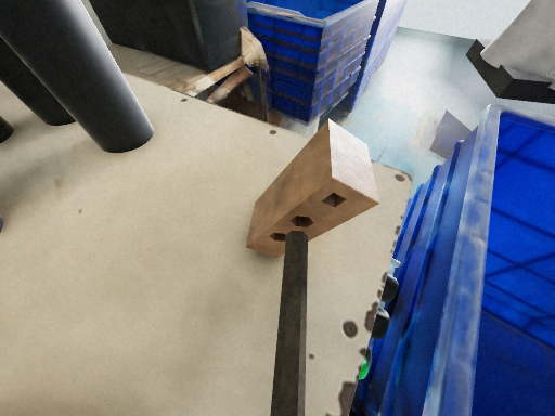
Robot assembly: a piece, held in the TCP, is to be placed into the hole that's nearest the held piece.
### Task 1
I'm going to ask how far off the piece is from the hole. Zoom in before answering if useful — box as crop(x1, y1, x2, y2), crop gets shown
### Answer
crop(220, 180, 360, 320)
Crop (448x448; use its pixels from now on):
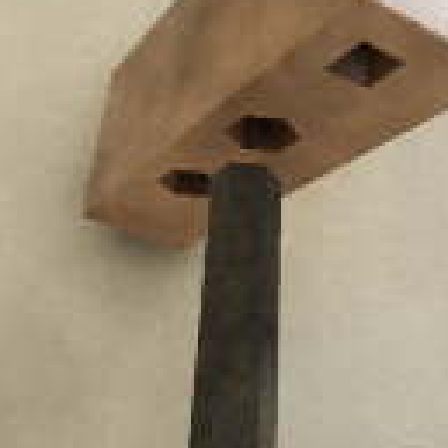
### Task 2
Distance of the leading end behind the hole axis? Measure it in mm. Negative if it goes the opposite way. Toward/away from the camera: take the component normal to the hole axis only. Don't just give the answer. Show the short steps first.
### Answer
Leading end at (246, 178), hole at (262, 134)
Gap along the axis ≈ 12.5 mm
Pushed straight in, it lands at (251, 107)
Its miss has a component of 26.9 px toward the viewer
Scale that way ≈ 3.29 px/mm
Offset = 26.9 / 3.29 = 8.2 mm
=> -8.2
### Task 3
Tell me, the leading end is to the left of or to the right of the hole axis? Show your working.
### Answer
Leading end at (246, 178), hole at (262, 134)
Gap along the axis ≈ 12.5 mm
Pushed straight in, it lands at (251, 107)
Its miss has a component of 12.7 px to the left
Scale that way ≈ 6.19 px/mm
Offset = 12.7 / 6.19 = 2.1 mm
=> left
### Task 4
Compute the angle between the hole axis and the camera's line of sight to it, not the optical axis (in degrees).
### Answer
59 deg
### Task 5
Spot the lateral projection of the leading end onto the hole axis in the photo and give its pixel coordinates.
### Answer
(259, 203)
